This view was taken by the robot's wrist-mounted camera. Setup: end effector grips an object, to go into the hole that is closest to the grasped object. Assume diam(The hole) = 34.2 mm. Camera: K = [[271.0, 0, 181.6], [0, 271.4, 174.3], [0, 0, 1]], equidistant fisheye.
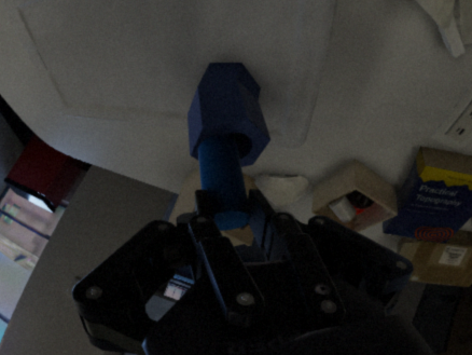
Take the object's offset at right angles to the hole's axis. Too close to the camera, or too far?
Too close.
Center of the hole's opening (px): (230, 148)
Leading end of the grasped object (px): (217, 148)
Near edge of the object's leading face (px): (215, 135)
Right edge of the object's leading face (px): (237, 145)
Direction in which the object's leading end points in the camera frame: [-0.04, -0.82, 0.56]
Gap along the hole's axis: 2 mm
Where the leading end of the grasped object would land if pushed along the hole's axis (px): (217, 146)
